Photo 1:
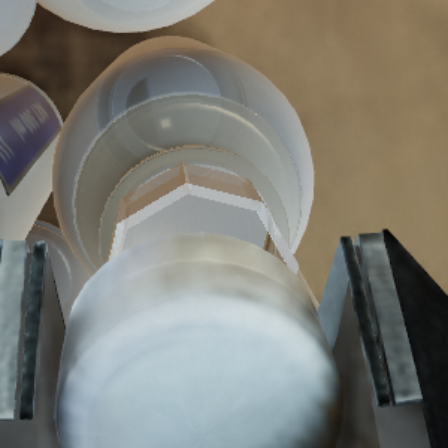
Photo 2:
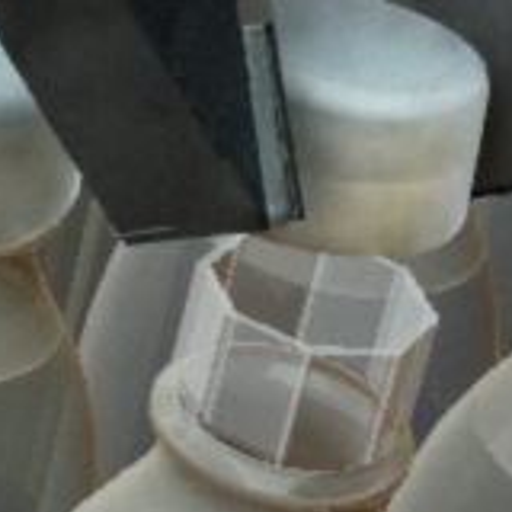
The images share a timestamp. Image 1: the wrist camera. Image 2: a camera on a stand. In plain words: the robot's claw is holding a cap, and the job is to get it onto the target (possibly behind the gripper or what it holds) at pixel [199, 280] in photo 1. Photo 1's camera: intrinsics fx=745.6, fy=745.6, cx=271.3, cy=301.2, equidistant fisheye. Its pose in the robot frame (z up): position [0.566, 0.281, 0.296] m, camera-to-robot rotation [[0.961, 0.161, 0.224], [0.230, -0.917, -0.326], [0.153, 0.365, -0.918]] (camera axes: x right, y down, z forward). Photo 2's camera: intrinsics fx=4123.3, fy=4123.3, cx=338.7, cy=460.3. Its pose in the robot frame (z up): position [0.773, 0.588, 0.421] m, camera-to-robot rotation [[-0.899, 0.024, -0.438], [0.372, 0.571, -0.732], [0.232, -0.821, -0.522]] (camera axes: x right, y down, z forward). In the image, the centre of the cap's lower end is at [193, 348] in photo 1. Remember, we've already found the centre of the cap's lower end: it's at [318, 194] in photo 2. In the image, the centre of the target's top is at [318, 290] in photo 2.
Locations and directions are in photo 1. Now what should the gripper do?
Tilt the cap's tail end 6 deg toward the viewer, pivoting on its leading end. Move the cap 2 mm to the right and 6 mm toward the viewer. Then slide it straight on.
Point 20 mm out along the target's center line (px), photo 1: [211, 342]
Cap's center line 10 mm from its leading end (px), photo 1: [197, 393]
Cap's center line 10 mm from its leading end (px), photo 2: [334, 109]
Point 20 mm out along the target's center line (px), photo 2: [362, 132]
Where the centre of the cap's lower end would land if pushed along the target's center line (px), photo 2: [300, 261]
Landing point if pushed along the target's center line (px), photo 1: [189, 321]

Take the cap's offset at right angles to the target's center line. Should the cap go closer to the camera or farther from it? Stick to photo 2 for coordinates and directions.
Closer

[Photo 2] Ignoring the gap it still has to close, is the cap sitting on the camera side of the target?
No
